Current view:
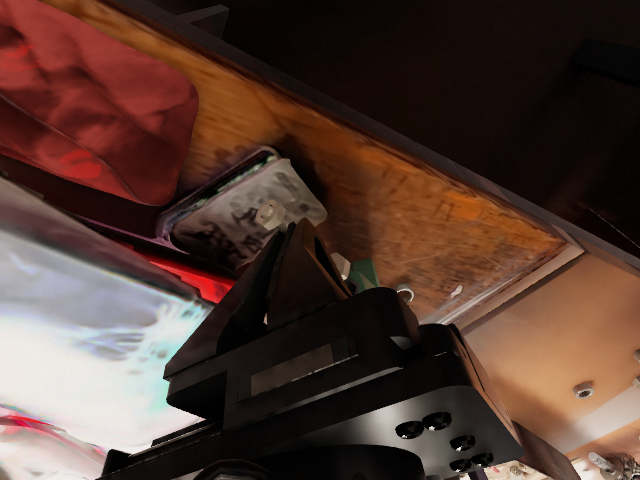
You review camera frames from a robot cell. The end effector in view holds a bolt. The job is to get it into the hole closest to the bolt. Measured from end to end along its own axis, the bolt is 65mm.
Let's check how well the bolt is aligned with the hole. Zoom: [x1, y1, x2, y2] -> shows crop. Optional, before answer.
[260, 200, 390, 330]
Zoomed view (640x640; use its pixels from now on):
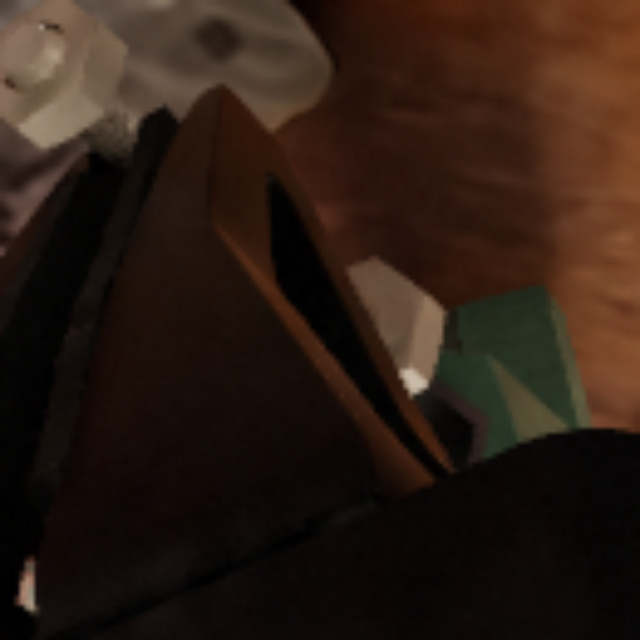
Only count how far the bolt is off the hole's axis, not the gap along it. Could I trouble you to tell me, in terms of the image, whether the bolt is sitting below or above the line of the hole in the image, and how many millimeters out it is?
Above, 5.5 mm
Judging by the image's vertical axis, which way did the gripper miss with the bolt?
Up
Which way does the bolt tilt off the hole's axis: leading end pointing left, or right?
Right
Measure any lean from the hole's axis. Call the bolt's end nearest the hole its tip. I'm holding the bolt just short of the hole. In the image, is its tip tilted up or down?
Down
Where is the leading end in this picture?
(381, 347)
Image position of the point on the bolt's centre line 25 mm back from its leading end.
(267, 252)
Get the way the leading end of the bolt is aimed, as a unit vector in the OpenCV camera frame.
[0.49, 0.44, 0.75]
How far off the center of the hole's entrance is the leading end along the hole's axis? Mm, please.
21.9 mm
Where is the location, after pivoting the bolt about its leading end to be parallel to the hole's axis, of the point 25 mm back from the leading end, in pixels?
(283, 268)
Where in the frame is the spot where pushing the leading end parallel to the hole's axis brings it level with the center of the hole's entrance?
(453, 405)
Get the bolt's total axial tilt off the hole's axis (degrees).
6
